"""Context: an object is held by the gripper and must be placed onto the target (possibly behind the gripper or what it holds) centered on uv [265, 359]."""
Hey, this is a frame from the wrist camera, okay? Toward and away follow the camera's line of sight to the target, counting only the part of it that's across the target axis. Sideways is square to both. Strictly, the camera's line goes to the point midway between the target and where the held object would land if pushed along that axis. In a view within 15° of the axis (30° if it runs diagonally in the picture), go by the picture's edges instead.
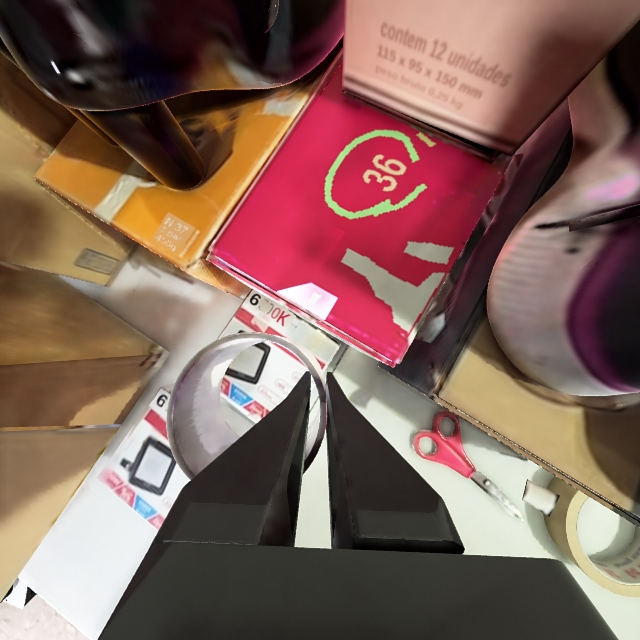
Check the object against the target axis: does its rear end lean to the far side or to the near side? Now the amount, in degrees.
near side, 2°
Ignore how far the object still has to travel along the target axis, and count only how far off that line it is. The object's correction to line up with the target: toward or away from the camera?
Away
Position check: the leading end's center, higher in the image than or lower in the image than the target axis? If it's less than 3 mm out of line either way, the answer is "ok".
lower
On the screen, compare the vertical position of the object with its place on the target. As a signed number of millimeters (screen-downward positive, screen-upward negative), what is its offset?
+25 mm
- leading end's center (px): [270, 391]
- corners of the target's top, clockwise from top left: [252, 285], [342, 343], [279, 441], [190, 375]
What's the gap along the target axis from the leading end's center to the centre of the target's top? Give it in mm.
Can't tell exactly from this far: probably 27 to 47 mm. A closer look would settle it.
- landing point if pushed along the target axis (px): [284, 379]
